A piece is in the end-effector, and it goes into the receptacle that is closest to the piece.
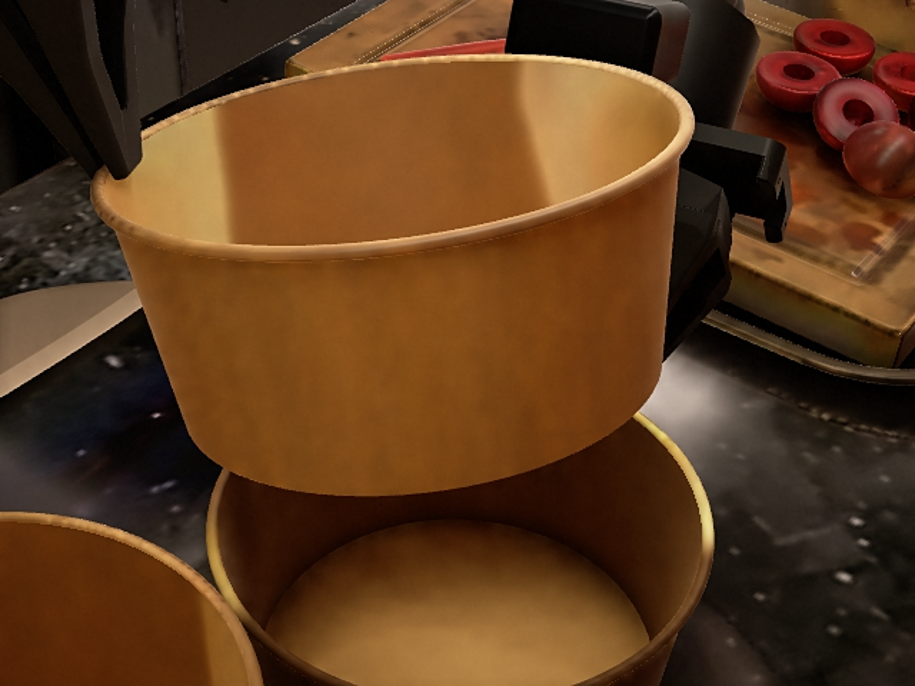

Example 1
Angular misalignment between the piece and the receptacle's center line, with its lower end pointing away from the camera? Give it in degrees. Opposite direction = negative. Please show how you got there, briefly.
Lower end at (422, 376)
50 mm back along its center line: (397, 188)
If it were straight, that would be at (424, 209)
The difference has a component of 26.9 px away from the camera
At about 2.33 px/mm, that's 26.9 / 2.33 = 11.5 mm
Its top leans asin(11.5 / 50) = 13° that way, so its lower end points towards the camera
Final answer: -13
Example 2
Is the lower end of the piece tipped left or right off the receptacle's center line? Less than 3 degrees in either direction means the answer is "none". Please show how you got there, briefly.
Lower end at (422, 376)
50 mm back along its center line: (397, 188)
If it were straight, that would be at (424, 209)
The difference has a component of 28.0 px left
At about 4.25 px/mm, that's 28.0 / 4.25 = 6.6 mm
Its top leans asin(6.6 / 50) = 8° that way, so its lower end points right
Final answer: right
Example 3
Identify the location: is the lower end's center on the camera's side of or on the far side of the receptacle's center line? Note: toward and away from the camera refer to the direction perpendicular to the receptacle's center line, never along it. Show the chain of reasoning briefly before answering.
Lower end at (422, 376), receptacle at (460, 512)
Gap along the axis ≈ 60.9 mm
Pushed straight in, it lands at (421, 550)
Its miss has a component of 38.8 px towards the camera
Scale that way ≈ 2.54 px/mm
Offset = 38.8 / 2.54 = 15.3 mm
Final answer: camera's side
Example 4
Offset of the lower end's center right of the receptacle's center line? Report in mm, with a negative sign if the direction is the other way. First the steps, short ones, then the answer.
Lower end at (422, 376), receptacle at (460, 512)
Gap along the axis ≈ 60.9 mm
Pushed straight in, it lands at (421, 550)
Its miss has a component of 38.7 px left
Scale that way ≈ 3.62 px/mm
Offset = 38.7 / 3.62 = 10.7 mm
Final answer: -10.7
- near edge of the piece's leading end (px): (408, 496)
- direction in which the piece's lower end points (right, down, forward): [0.11, 0.90, 0.41]
